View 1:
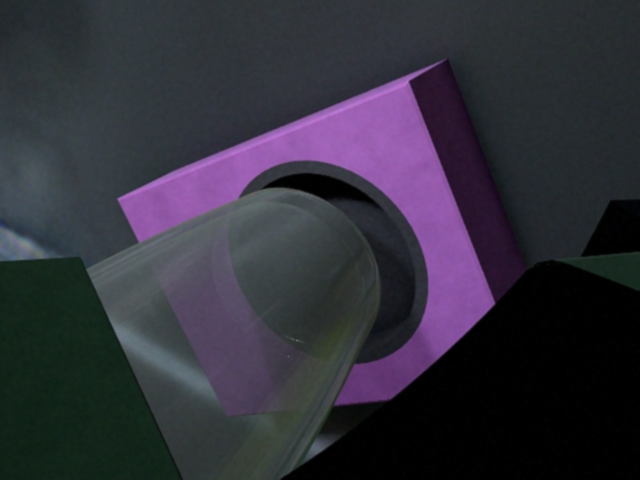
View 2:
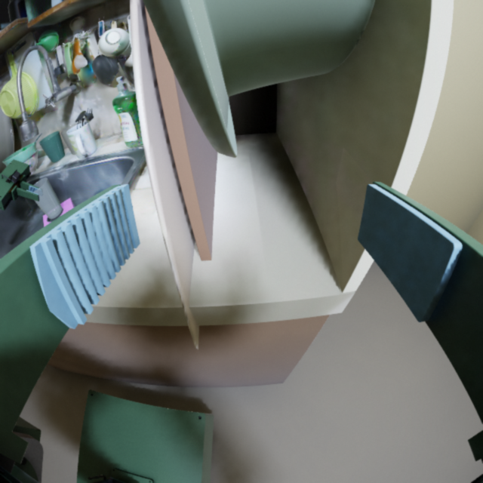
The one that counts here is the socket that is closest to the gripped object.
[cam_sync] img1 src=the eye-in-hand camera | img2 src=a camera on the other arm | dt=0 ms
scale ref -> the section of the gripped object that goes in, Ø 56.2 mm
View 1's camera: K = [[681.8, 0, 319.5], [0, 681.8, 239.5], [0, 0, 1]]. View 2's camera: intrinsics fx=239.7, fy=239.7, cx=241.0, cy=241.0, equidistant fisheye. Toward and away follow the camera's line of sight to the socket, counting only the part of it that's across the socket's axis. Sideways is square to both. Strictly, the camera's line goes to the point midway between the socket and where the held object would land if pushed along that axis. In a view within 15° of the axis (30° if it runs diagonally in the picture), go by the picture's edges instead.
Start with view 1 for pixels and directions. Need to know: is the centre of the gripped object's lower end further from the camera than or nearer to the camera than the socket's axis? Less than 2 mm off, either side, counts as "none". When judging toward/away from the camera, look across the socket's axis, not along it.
Further
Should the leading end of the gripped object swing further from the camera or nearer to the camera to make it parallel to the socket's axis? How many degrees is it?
Nearer, 1.4 degrees
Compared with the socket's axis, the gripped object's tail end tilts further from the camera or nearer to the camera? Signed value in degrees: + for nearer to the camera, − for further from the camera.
1.4
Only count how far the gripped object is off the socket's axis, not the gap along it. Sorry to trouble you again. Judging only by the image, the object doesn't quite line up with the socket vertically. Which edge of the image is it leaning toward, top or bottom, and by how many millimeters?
Top, 3.8 mm
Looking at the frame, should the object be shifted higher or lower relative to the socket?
Lower
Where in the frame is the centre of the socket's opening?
(321, 267)
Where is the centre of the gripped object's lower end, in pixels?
(299, 270)
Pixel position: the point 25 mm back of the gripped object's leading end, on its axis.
(257, 310)
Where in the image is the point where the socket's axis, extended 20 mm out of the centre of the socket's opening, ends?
(288, 298)
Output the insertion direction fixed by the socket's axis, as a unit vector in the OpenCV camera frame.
[0.46, -0.39, 0.80]
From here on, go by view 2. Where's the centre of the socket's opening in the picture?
(55, 214)
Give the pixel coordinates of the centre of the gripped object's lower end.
(55, 213)
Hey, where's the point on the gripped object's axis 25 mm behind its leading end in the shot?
(51, 207)
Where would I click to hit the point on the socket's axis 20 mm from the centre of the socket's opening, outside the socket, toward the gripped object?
(51, 209)
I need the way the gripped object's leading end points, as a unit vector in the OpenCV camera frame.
[0.08, 0.66, 0.75]
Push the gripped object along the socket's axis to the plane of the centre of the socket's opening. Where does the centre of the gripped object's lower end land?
(56, 214)
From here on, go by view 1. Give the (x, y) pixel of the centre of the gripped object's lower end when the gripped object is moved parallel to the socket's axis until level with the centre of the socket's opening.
(304, 265)
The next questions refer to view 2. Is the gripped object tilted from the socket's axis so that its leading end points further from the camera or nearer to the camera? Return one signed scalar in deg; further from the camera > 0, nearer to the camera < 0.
-1.0
